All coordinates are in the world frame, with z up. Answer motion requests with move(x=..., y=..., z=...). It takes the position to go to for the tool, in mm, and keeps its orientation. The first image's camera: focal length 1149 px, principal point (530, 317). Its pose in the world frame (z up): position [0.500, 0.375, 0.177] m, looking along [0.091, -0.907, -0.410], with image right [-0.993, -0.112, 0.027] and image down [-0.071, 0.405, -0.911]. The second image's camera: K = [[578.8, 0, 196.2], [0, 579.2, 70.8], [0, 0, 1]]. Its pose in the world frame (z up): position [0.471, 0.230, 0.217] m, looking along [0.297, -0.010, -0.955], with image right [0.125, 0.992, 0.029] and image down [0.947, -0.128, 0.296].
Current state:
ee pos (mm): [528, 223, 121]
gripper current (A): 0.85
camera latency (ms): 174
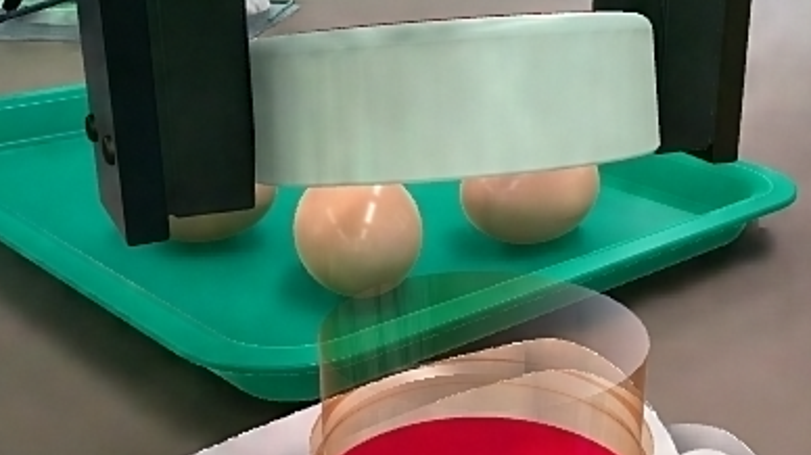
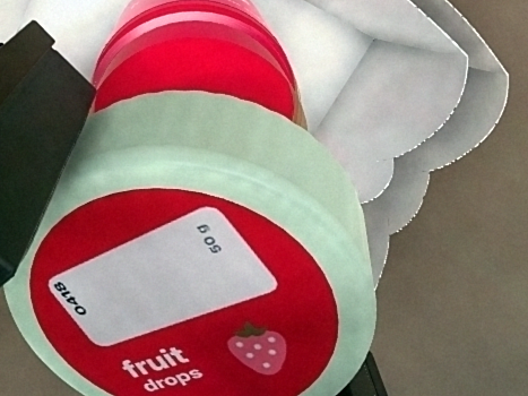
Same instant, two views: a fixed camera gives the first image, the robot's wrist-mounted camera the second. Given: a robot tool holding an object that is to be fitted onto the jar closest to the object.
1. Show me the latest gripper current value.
0.85 A

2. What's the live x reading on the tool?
528 mm

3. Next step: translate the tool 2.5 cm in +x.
move(x=553, y=223, z=121)

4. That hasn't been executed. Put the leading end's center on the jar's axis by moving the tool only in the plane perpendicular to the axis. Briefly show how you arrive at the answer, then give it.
Now at [528, 223, 121]
Move by [-4, 1, 0]
x: 528 - 4 = 524
y: 223 + 1 = 224
z: 121 + 0 = 121
Answer: move(x=524, y=224, z=121)
